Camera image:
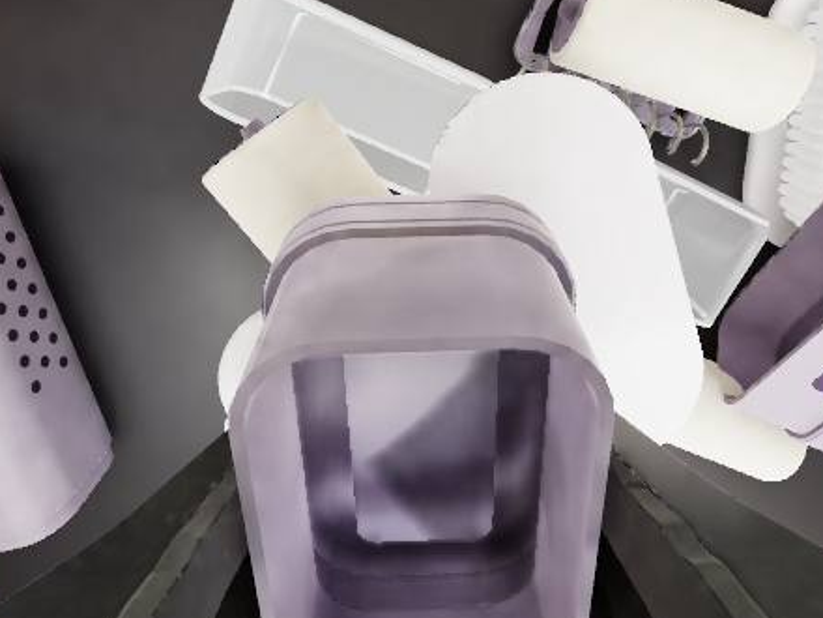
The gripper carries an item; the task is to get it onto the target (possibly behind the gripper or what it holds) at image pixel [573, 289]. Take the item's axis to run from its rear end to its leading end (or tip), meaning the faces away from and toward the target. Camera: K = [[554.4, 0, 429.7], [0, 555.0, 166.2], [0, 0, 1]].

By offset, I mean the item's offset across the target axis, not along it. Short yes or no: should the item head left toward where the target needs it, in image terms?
No

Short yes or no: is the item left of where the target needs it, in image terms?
Yes

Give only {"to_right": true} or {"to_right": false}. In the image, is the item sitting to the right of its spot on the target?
{"to_right": false}

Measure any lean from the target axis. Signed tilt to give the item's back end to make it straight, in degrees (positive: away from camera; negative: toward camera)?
-7.1°
